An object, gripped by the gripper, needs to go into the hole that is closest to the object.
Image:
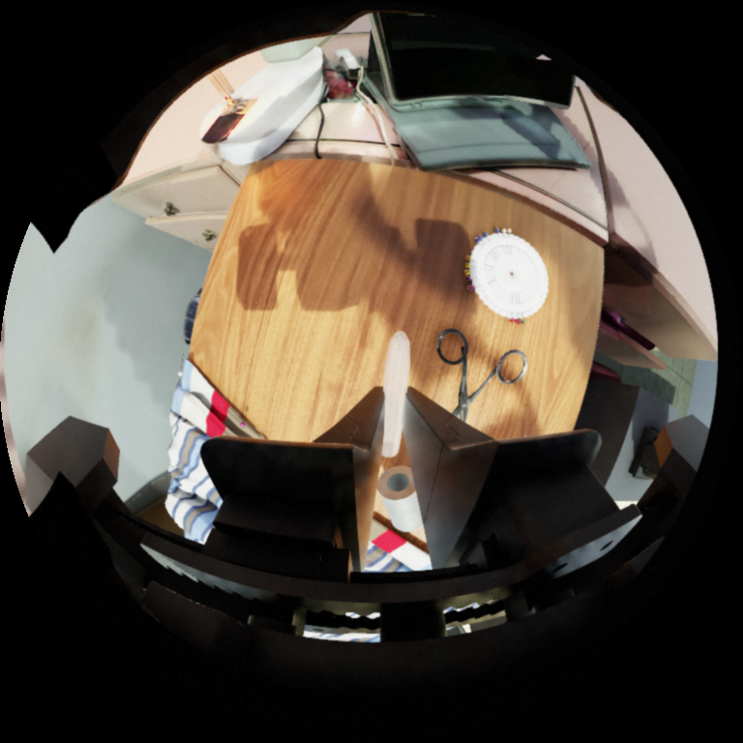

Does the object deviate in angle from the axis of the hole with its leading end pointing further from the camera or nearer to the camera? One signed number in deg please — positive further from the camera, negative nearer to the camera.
+12
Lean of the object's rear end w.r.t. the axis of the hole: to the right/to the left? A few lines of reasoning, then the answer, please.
Leading end at x=388, y=448
50 mm back along its center line: x=396, y=374
If it were straight, that would be at x=363, y=365
The difference has a component of 28.0 px to the right
At about 2.57 px/mm, that's 28.0 / 2.57 = 10.9 mm
Its rear end leans asin(10.9 / 50) = 13° that way, so its leading end points to the left
Final answer: right
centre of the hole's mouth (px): x=398, y=482
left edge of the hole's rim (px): x=387, y=485
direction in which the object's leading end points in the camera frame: [-0.01, 0.77, 0.64]
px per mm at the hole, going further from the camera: 1.3
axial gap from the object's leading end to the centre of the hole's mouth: 30.9 mm
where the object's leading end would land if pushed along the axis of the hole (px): x=398, y=482
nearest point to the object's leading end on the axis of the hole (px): x=387, y=448
